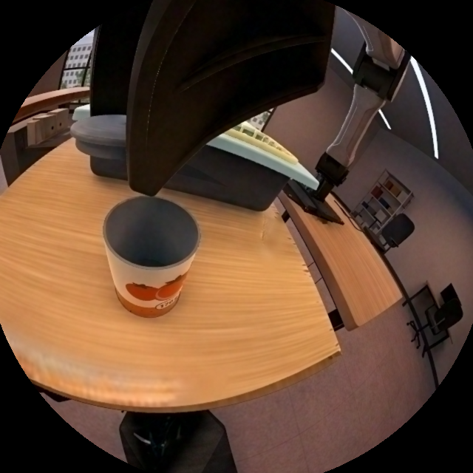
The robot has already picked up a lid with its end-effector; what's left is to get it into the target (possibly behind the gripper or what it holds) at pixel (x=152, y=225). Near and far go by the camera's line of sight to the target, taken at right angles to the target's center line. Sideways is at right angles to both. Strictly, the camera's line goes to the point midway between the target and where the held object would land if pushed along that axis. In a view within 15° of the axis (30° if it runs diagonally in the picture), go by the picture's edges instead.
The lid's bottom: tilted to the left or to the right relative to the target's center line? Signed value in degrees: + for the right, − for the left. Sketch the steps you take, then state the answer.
Bottom at (124, 141)
10 mm back along its center line: (129, 117)
If it were straight, that would be at (129, 117)
The difference has a component of 0.4 px to the right
At about 2.44 px/mm, that's 0.4 / 2.44 = 0.2 mm
Its back end leans asin(0.2 / 10) = 1° that way, so its bottom points to the left
Answer: -1
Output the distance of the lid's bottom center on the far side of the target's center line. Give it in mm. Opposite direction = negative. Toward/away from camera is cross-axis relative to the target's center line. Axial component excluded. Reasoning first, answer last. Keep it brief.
Bottom at (124, 141), target at (152, 225)
Gap along the axis ≈ 29.2 mm
Pushed straight in, it lands at (119, 198)
Its miss has a component of 25.7 px further from the camera
Scale that way ≈ 1.42 px/mm
Offset = 25.7 / 1.42 = 18.1 mm
Answer: 18.1
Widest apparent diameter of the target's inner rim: 93 px
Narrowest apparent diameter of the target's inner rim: 69 px
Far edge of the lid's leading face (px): (130, 130)
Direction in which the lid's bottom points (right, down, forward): [-0.42, 0.69, 0.59]
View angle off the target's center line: 46 deg
